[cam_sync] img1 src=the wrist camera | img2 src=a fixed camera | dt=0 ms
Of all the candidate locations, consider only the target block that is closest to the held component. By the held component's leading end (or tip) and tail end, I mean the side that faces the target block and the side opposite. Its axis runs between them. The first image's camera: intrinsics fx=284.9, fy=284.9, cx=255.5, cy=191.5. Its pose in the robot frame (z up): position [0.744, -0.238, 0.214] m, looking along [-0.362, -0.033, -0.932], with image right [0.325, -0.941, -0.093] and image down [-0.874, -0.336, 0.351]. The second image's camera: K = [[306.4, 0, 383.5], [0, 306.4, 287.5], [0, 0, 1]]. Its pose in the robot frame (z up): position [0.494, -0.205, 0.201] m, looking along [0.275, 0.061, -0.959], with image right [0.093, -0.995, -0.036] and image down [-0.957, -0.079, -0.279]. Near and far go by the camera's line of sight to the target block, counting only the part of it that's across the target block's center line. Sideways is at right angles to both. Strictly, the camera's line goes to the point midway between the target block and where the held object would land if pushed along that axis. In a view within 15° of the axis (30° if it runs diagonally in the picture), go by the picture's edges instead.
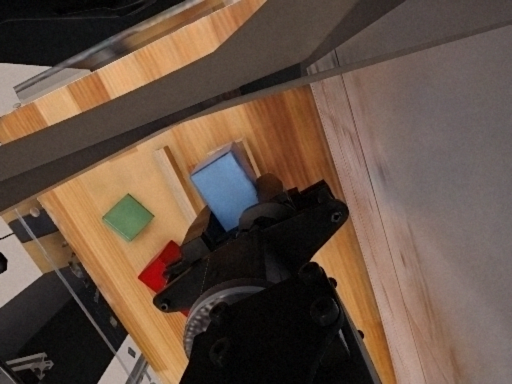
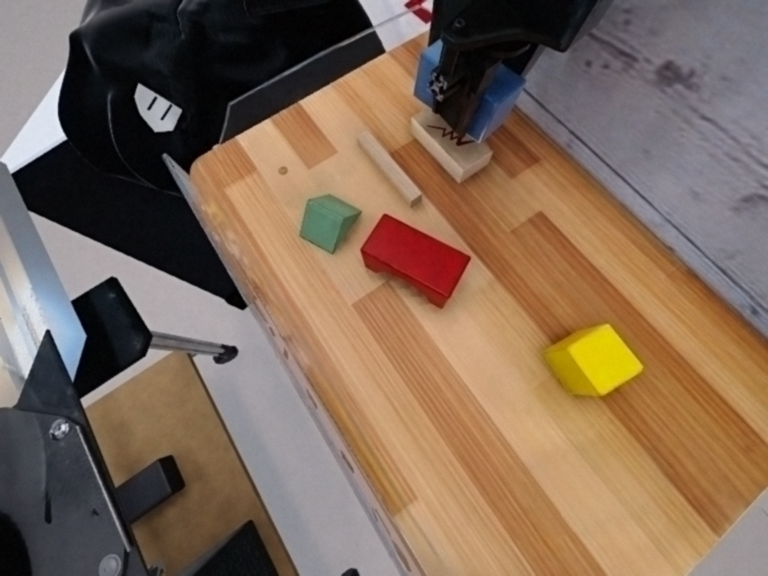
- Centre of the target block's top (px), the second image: (451, 133)
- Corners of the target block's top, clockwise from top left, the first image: (205, 153), (241, 139), (272, 212), (238, 224)
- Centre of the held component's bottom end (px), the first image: (239, 189)
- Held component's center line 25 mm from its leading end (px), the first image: (236, 201)
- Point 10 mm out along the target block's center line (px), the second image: (454, 122)

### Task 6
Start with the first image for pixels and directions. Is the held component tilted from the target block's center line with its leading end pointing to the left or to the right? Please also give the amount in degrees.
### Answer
Left, 3 degrees

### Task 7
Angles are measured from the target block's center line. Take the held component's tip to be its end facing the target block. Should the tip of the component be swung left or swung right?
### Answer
It should be swung right.
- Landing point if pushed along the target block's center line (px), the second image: (453, 129)
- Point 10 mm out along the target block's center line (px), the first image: (238, 188)
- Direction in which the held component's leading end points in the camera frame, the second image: [-0.03, 0.35, 0.94]

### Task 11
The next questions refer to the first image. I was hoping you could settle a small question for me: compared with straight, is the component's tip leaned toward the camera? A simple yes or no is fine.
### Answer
No

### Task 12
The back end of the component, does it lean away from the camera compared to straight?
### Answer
No
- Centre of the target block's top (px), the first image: (240, 184)
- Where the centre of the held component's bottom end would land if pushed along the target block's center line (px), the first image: (243, 180)
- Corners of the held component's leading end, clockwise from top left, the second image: (411, 95), (440, 75), (507, 121), (479, 145)

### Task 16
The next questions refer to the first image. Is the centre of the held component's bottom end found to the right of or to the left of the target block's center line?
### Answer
Right

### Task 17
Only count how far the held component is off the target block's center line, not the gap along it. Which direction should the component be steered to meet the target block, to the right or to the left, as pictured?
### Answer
It should be steered to the left.
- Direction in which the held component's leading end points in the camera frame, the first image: [0.01, -0.30, 0.95]
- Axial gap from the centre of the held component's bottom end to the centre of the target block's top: 19 mm
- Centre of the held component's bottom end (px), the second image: (458, 108)

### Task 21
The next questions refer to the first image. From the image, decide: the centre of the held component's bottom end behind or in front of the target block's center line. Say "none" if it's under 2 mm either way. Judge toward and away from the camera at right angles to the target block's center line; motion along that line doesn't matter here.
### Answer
In front

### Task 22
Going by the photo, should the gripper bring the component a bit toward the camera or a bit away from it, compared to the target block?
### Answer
A bit away from the camera, 3 mm.

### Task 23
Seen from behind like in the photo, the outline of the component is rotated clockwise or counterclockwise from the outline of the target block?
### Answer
counterclockwise
